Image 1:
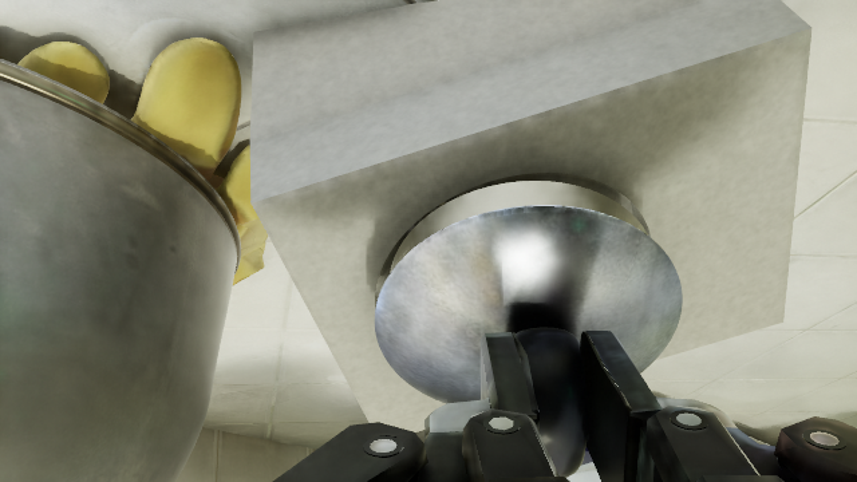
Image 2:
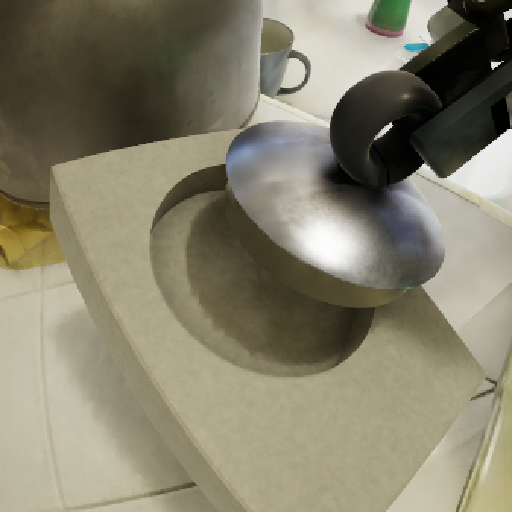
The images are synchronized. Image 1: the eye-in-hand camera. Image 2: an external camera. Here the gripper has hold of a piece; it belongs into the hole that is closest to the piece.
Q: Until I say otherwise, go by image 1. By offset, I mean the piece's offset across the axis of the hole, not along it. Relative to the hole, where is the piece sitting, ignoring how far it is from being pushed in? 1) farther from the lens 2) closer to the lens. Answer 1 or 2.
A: 2
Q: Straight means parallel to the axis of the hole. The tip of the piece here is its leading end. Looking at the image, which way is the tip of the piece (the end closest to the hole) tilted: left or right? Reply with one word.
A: right
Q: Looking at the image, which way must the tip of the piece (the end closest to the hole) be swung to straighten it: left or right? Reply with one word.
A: left
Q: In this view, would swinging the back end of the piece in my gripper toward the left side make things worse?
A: Yes
